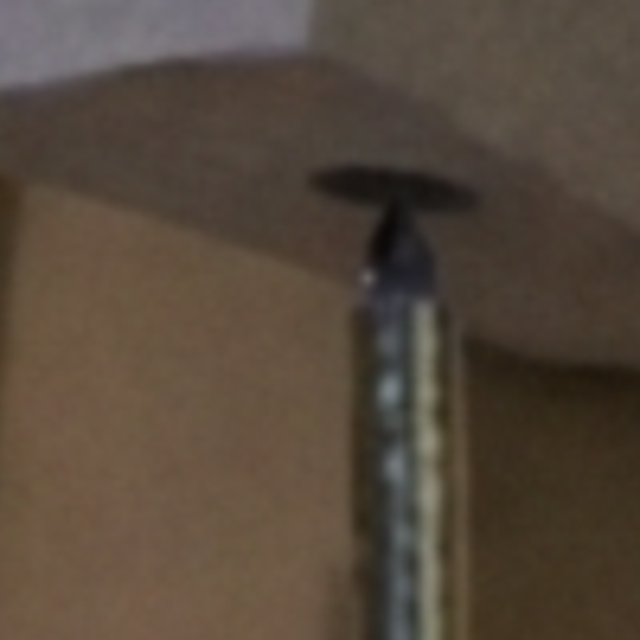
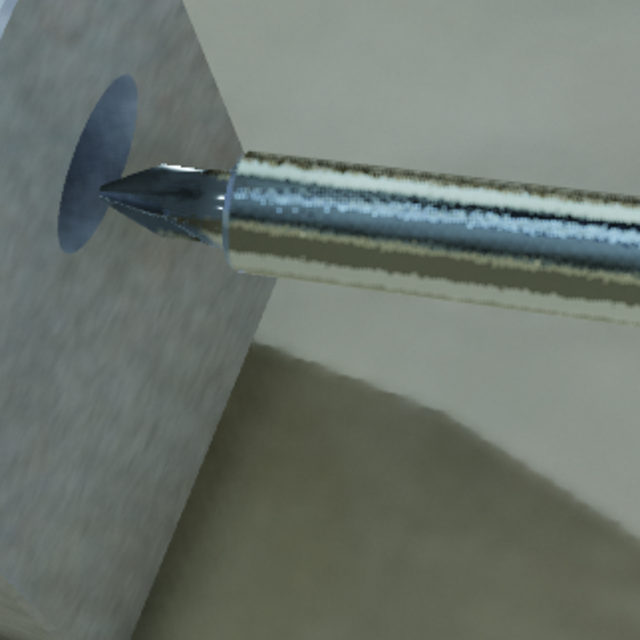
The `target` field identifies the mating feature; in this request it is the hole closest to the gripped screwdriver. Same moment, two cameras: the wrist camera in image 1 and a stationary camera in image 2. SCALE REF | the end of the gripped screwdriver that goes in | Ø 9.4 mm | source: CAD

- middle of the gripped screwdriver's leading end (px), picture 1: (398, 202)
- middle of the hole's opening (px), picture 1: (396, 191)
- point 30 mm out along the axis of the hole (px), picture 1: (361, 519)
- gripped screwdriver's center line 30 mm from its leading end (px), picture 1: (408, 519)
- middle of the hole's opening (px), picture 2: (98, 164)
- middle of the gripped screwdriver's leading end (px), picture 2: (100, 193)
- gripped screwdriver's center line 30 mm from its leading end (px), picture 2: (487, 242)
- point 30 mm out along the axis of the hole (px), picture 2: (471, 297)
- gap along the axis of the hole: 0 mm
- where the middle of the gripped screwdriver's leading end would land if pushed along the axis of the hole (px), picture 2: (96, 191)
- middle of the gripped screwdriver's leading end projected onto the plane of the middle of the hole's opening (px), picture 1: (398, 199)

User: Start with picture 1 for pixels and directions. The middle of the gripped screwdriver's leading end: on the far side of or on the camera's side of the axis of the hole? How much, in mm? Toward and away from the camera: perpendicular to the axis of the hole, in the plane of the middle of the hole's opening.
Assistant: far side, 3 mm

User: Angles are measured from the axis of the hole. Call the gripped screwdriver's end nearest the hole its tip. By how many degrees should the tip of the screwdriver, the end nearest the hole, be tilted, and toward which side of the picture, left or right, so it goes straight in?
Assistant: 7° to the right

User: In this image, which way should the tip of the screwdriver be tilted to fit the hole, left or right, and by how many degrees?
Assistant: Right, 7 degrees

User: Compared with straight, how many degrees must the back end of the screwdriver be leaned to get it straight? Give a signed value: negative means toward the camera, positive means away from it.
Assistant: +10°

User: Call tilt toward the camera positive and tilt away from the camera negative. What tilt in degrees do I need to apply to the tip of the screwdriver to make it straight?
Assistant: +10°
